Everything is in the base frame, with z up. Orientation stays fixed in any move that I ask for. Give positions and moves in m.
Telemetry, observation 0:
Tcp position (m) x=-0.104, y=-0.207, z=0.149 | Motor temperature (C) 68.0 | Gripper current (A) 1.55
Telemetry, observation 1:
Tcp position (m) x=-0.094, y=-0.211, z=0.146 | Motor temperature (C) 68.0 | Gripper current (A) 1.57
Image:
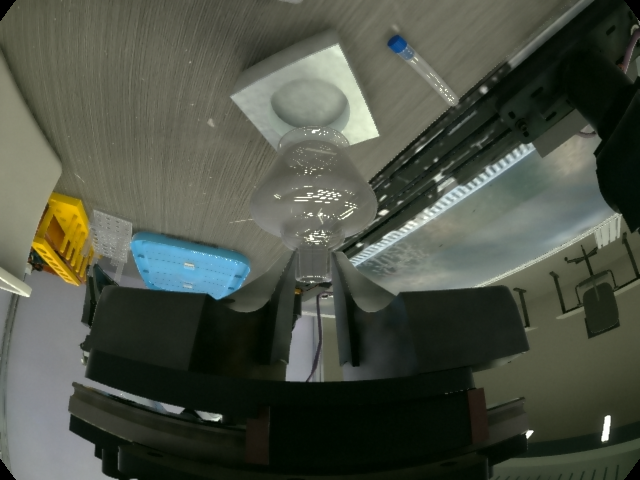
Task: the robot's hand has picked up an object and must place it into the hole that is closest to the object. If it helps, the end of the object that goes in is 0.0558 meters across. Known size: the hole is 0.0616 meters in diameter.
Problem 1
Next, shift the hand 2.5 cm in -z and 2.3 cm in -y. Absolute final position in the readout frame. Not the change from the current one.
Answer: x=-0.094, y=-0.234, z=0.121
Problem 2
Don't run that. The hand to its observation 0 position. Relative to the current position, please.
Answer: x=-0.010, y=0.004, z=0.003
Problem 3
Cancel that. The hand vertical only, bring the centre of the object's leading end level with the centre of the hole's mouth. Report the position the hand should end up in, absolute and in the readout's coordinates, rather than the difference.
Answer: x=-0.094, y=-0.211, z=0.117
